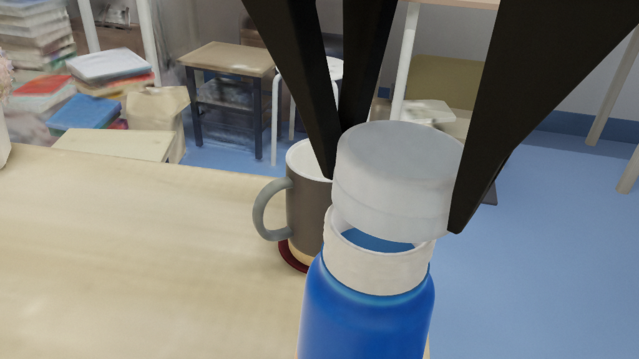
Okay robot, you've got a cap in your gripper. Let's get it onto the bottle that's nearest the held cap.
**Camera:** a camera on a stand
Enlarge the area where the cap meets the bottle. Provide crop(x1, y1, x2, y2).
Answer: crop(310, 100, 550, 340)
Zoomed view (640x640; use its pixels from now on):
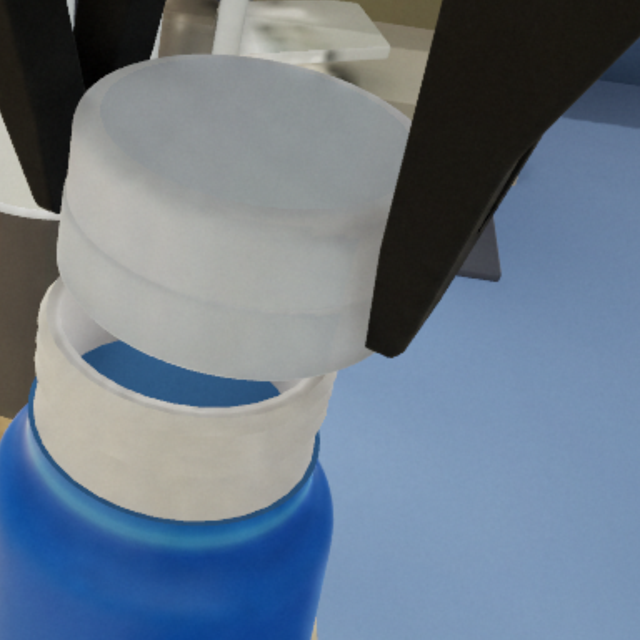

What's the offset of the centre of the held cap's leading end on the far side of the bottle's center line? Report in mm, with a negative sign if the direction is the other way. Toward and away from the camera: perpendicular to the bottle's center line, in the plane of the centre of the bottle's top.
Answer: 7

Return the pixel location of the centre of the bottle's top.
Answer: (189,319)

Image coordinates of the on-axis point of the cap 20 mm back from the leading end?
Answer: (256,126)

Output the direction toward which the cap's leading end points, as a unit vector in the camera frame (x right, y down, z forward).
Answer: [-0.08, 0.84, 0.54]

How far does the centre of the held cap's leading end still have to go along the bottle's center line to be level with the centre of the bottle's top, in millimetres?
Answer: 3 mm

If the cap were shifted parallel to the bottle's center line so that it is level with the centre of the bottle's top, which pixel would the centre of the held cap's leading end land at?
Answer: (222,289)
